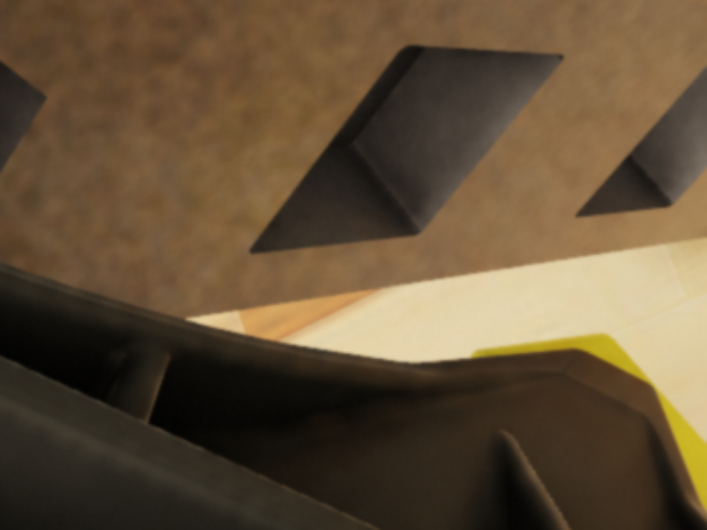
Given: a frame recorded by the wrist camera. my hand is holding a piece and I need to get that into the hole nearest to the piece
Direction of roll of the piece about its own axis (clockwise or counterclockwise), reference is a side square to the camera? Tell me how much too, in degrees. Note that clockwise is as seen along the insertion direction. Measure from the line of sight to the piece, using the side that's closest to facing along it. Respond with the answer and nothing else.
counterclockwise, 34°
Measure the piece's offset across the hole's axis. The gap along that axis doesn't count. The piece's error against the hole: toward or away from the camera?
Away
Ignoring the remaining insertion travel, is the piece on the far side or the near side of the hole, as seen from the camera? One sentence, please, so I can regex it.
It is on the far side.
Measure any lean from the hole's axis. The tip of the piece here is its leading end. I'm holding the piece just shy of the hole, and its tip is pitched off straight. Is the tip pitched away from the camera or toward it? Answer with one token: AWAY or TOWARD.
AWAY
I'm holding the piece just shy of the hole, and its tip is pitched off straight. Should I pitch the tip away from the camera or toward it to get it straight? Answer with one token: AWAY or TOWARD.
TOWARD
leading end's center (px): (481, 415)
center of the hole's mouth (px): (412, 151)
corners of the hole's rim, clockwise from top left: (403, 44), (567, 54), (419, 235), (245, 254)
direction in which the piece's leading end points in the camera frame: [-0.57, -0.66, 0.49]
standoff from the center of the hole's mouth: 2.92 cm
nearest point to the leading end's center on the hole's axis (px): (551, 324)
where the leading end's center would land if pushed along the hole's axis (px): (353, 247)
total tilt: 8°
